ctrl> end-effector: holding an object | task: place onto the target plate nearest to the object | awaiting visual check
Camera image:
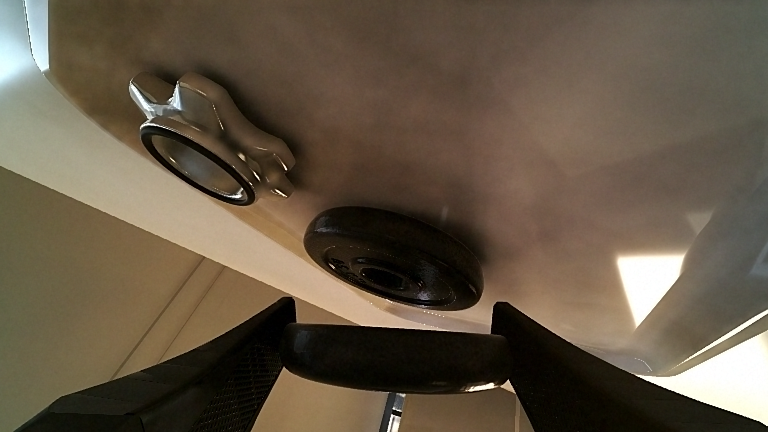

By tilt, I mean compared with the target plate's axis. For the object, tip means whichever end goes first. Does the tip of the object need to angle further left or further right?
Further right

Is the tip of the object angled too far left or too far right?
Too far left

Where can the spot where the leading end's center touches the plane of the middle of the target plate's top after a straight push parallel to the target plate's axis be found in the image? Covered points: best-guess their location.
(405, 285)

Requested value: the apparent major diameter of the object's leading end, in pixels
218

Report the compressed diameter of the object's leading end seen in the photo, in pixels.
3

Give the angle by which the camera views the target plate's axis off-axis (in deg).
75

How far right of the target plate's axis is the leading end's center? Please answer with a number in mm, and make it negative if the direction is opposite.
+11.4

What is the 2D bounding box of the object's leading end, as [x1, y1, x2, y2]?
[287, 322, 505, 335]

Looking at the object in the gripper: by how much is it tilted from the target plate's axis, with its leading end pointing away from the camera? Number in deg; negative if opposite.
-5

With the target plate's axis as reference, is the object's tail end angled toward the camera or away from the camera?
Away

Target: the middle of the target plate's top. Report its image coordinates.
(383, 280)

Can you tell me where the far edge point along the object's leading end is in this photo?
(388, 329)

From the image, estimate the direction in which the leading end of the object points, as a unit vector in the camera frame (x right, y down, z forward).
[0.05, -0.90, 0.43]

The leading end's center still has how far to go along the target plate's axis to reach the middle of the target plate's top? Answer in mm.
20.5 mm
